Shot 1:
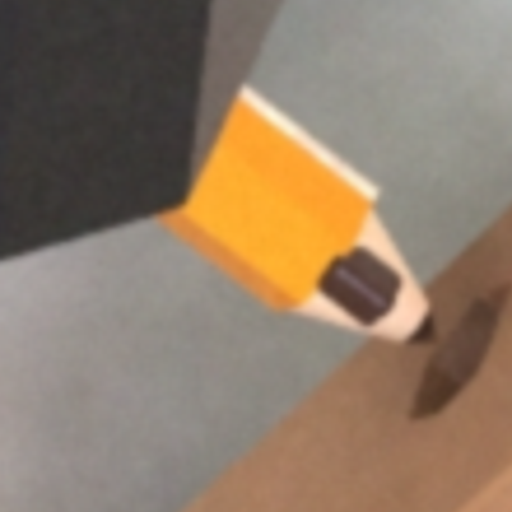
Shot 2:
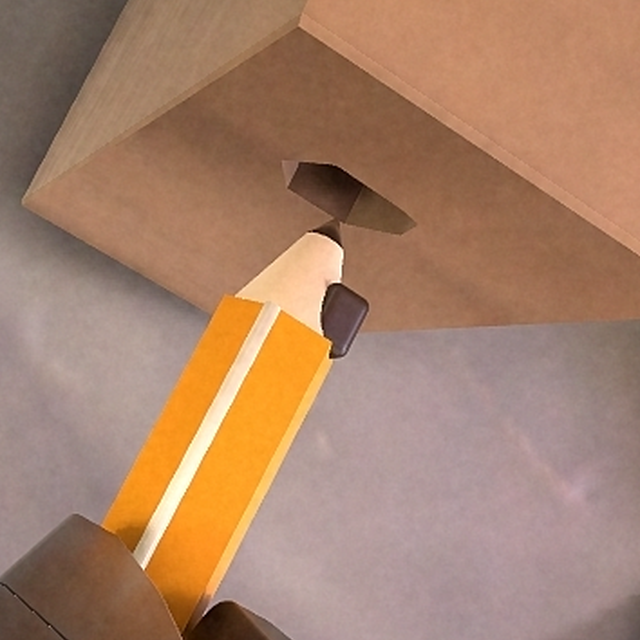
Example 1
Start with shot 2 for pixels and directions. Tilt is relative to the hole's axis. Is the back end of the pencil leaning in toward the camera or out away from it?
toward

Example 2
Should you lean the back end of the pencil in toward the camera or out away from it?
away
